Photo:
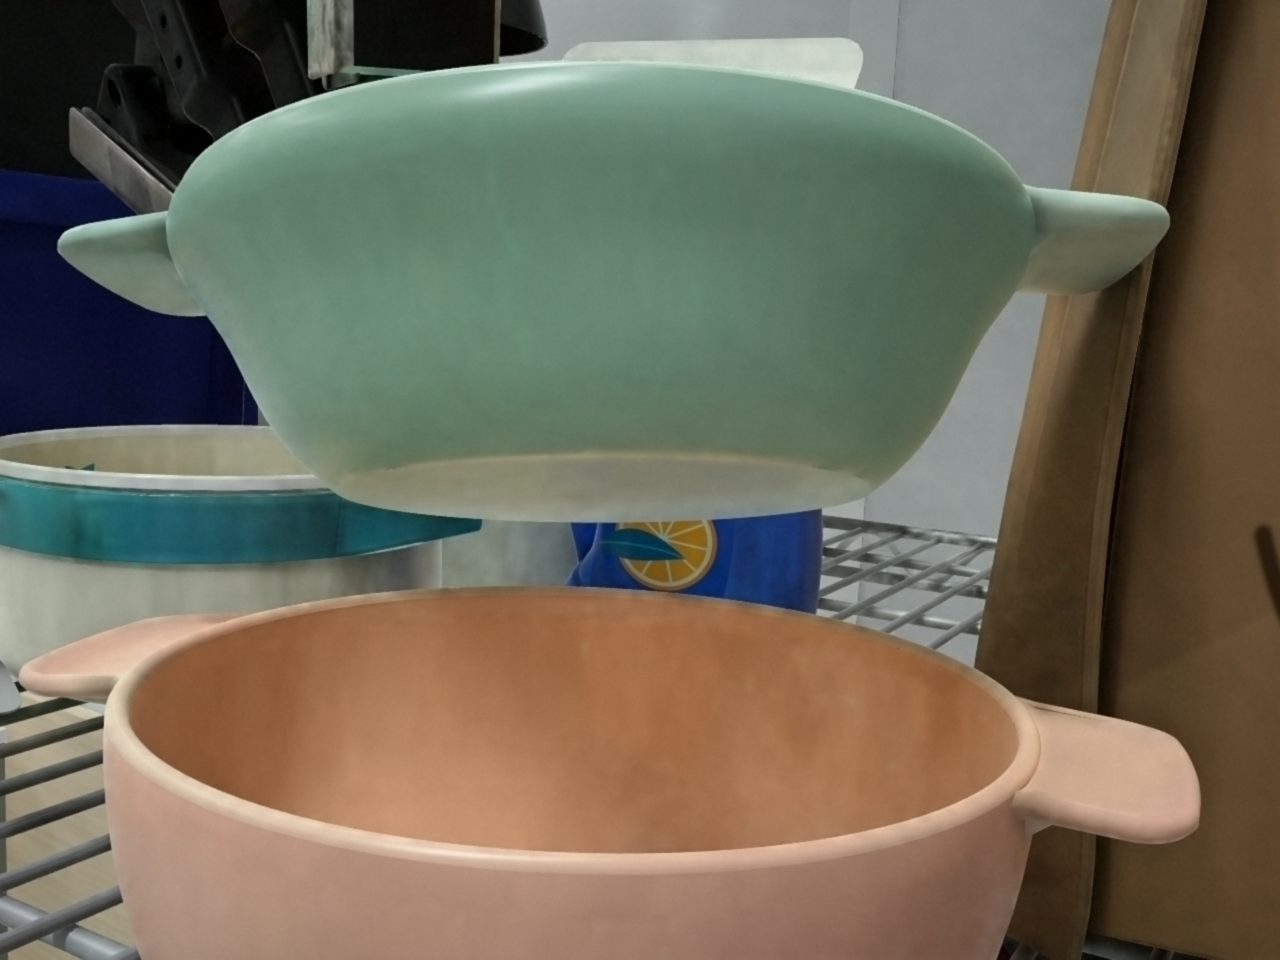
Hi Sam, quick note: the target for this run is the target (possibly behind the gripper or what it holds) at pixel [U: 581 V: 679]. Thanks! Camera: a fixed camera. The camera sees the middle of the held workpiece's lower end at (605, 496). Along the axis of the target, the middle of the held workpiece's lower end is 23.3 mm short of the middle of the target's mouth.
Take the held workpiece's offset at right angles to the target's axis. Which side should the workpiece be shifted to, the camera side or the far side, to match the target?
The camera side, 13.4 mm.

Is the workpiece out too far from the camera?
Yes

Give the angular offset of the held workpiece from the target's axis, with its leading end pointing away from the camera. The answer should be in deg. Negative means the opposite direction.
-15
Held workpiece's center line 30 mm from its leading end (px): (605, 293)
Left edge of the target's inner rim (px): (152, 662)
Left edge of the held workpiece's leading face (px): (325, 496)
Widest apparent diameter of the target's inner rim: 890 px
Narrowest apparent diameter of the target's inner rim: 264 px
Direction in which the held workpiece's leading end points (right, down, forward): [0.00, 0.99, -0.14]
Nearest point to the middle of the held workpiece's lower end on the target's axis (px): (588, 509)
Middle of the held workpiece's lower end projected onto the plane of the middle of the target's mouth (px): (598, 653)
